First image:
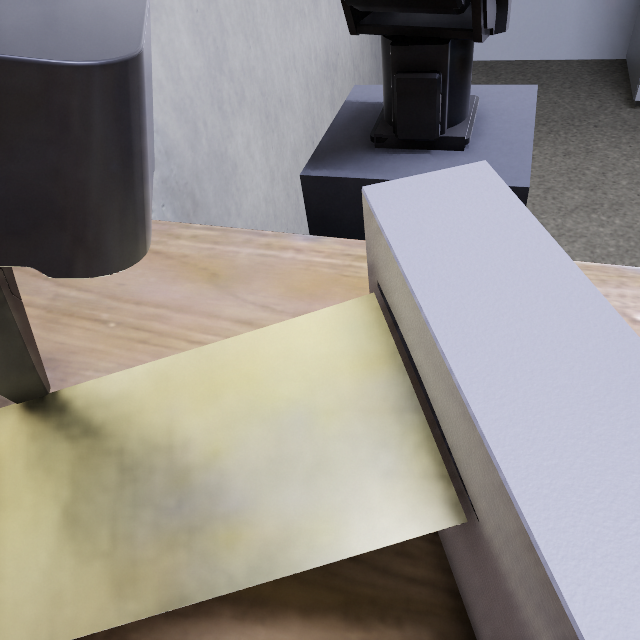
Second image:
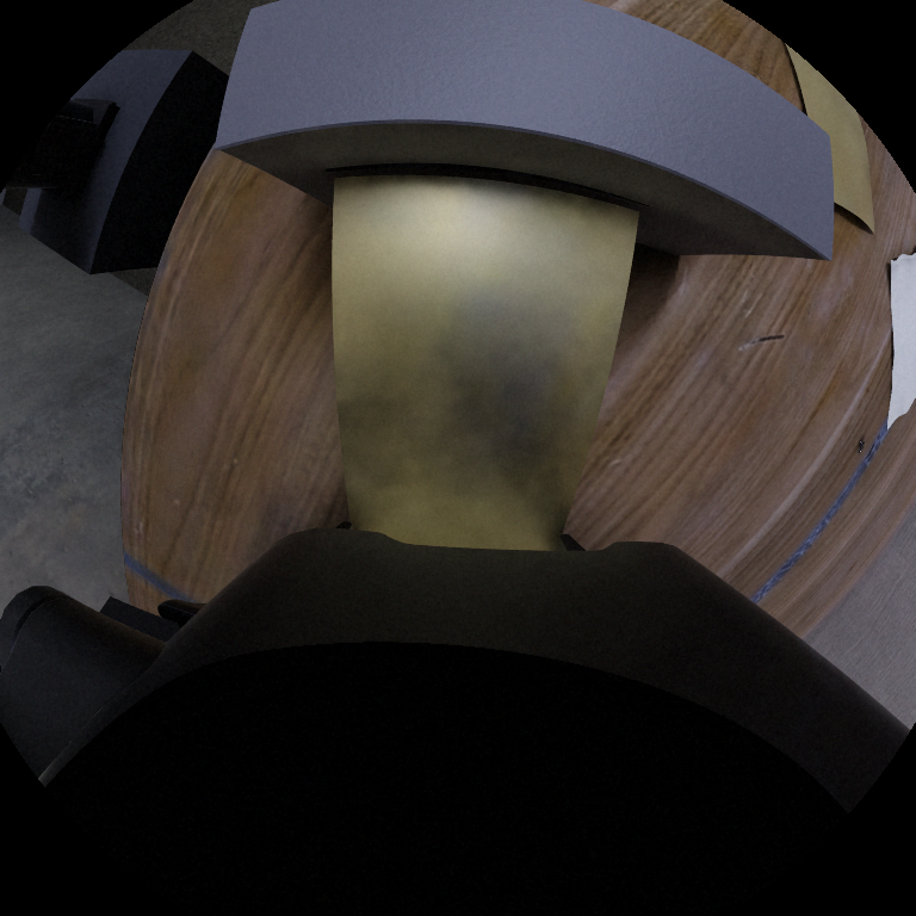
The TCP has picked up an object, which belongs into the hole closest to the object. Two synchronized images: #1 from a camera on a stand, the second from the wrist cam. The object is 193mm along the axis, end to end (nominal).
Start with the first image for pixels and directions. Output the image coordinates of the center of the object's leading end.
(412, 384)
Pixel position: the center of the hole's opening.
(418, 375)
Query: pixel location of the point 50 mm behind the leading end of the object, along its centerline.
(242, 436)
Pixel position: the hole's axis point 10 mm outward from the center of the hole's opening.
(383, 383)
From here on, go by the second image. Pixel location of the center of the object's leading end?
(493, 180)
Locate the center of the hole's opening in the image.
(493, 170)
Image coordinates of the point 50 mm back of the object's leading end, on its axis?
(475, 360)
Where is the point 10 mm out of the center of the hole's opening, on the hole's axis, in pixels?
(490, 206)
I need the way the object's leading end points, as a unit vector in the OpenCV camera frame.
[0.08, -0.84, -0.54]
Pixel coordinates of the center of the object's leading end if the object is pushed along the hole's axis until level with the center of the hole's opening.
(493, 174)
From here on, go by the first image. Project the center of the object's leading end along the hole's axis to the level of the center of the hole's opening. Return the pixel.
(418, 383)
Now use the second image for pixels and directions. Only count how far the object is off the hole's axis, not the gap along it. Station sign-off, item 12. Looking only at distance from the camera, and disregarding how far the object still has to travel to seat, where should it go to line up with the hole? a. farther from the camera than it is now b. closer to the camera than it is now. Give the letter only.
b
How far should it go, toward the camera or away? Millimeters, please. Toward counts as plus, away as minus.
+3 mm
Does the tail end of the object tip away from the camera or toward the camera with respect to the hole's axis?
Away
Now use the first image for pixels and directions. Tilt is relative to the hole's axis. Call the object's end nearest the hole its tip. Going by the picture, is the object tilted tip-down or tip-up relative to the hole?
tip-up
